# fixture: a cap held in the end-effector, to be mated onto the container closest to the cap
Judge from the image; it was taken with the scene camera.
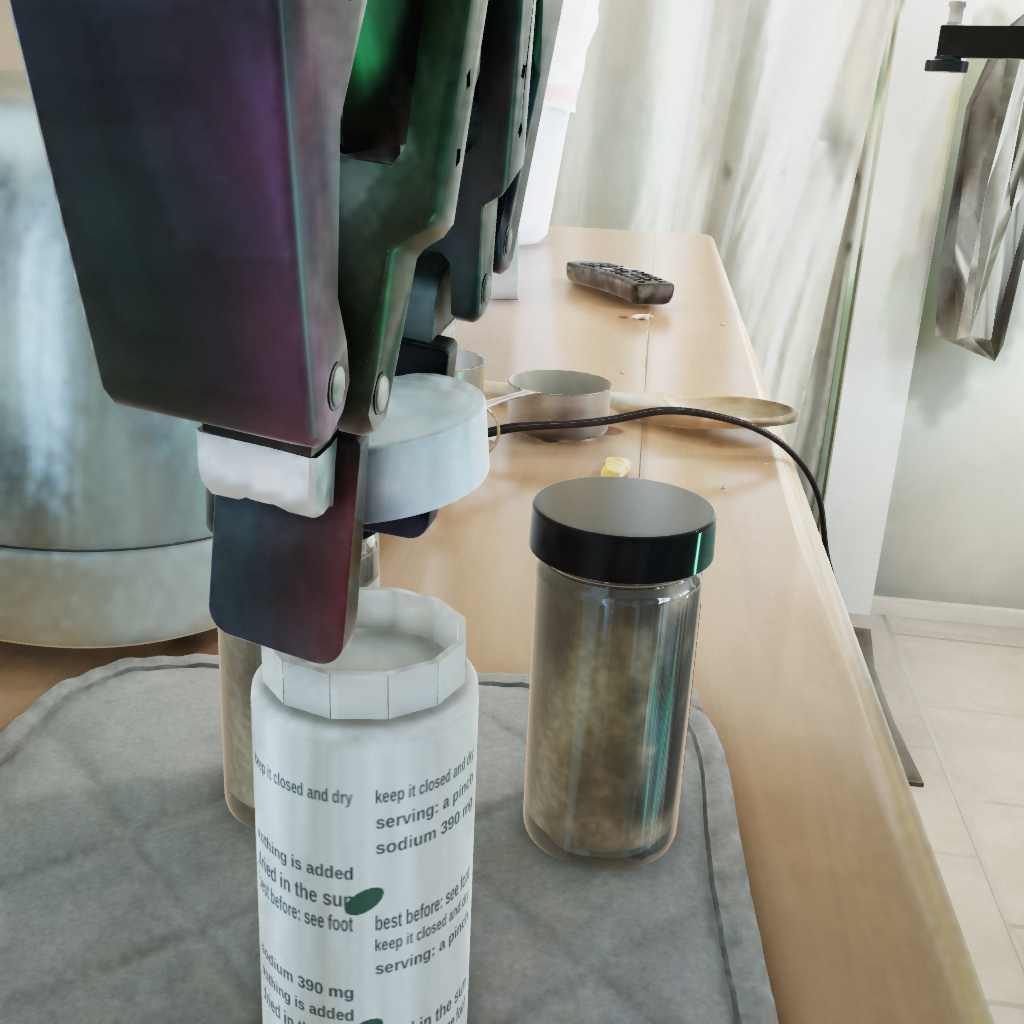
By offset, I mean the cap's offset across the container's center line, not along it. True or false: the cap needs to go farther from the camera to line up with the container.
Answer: True
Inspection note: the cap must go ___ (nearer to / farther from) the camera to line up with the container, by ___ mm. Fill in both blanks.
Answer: Farther from, 4 mm
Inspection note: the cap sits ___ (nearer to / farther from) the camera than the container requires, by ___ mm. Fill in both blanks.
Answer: Nearer to, 4 mm
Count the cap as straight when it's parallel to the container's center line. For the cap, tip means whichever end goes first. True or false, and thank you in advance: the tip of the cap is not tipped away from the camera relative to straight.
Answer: False
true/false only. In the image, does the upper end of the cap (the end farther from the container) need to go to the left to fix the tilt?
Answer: false
